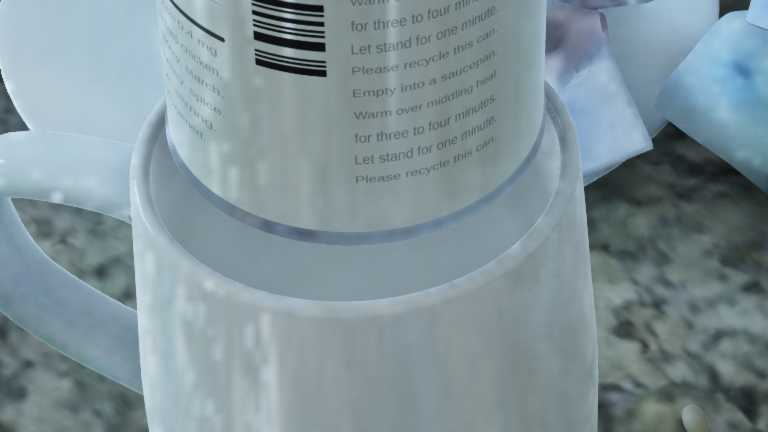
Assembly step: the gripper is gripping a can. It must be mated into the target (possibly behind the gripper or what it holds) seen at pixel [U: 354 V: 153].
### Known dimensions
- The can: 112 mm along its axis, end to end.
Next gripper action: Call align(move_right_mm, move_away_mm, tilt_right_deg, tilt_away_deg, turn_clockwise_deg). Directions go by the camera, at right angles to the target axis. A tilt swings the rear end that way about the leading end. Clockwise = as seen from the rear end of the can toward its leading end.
align(-0.9, -7.2, -2, 1, 0)
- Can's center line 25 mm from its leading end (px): (352, 16)
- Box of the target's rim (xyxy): [147, 24, 562, 299]
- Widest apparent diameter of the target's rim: 416 px
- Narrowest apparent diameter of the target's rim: 273 px
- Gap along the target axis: 3.9 mm
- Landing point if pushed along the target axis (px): (357, 129)
